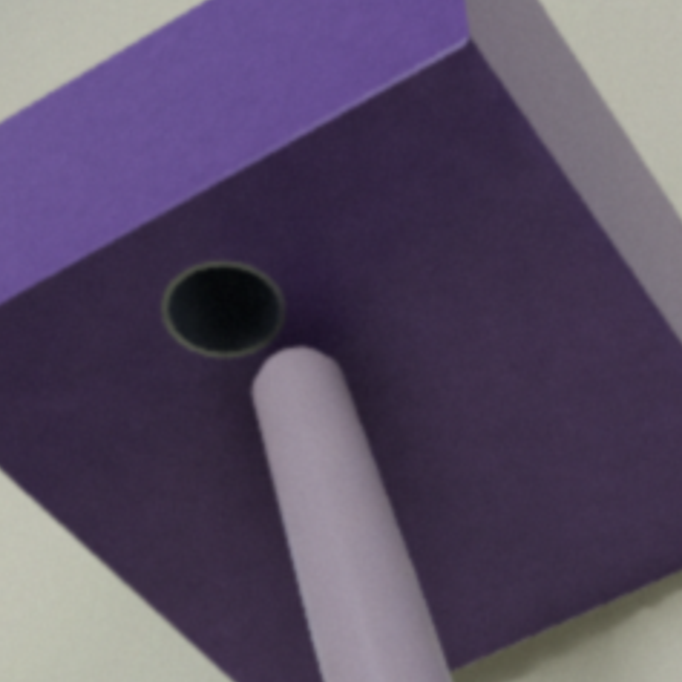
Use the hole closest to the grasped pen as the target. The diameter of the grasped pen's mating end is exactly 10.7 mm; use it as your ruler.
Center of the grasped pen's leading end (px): (293, 372)
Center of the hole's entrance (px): (223, 310)
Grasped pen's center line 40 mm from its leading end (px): (383, 667)
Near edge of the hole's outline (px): (223, 266)
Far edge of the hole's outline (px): (224, 352)
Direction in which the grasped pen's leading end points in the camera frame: [-0.26, -0.75, 0.60]
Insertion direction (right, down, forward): [-0.07, -0.71, 0.70]
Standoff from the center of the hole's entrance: 3.1 mm
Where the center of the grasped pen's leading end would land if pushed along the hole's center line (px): (293, 353)

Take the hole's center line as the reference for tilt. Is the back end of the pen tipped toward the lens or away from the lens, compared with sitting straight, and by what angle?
Away from the lens, 5°

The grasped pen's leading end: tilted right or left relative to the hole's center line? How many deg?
Left, 12°

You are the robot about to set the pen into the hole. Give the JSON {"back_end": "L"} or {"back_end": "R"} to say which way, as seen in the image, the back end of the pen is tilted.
{"back_end": "R"}

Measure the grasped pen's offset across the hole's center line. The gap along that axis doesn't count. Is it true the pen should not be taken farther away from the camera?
Yes

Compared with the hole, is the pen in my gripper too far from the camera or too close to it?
It's too far from the camera.
